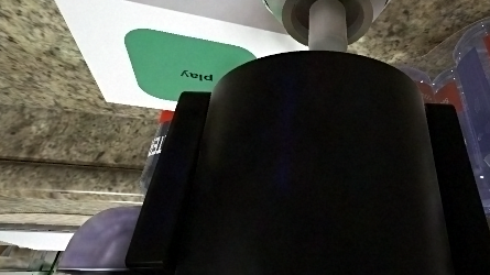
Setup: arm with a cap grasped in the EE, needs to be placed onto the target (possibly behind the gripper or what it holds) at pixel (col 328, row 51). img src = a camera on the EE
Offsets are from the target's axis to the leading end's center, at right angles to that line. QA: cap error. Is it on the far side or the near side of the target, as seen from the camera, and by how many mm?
Near side, 4 mm

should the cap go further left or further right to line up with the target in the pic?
further right

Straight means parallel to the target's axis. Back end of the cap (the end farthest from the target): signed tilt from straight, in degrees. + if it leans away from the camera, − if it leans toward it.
3°

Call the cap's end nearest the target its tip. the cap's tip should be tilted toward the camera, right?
no
